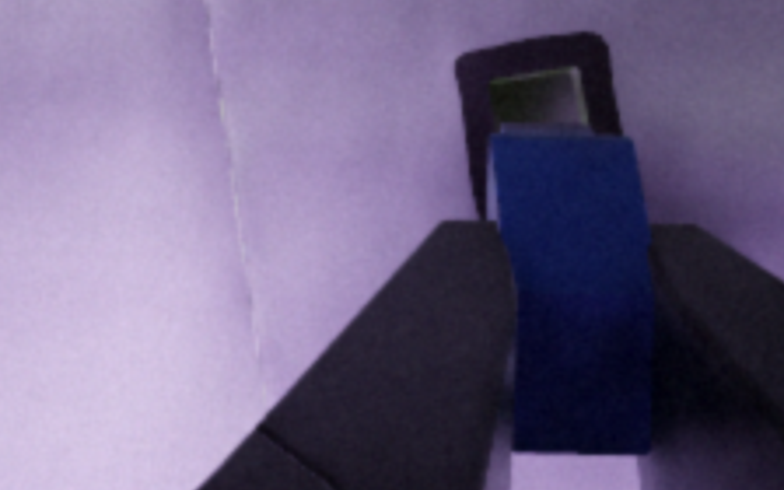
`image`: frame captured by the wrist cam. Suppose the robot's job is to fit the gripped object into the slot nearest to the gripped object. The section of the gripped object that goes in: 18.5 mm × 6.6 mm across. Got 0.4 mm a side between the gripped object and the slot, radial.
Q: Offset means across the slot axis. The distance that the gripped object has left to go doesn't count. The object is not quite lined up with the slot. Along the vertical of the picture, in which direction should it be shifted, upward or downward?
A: Upward
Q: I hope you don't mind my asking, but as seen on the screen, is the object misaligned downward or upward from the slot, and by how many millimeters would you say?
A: Downward, 3.6 mm
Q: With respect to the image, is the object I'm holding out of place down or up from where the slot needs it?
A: down
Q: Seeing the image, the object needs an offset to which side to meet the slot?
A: The right
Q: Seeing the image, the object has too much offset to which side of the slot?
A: The left
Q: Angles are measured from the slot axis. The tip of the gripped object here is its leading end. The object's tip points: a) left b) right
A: a
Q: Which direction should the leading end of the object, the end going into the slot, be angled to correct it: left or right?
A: right
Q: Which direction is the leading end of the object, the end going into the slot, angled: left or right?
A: left
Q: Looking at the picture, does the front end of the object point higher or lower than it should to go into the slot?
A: higher
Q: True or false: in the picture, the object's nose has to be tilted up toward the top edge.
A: False
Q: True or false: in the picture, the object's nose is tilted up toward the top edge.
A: True
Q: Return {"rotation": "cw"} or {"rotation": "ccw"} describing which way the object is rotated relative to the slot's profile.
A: {"rotation": "cw"}
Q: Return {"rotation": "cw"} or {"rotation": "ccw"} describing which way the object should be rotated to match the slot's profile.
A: {"rotation": "ccw"}
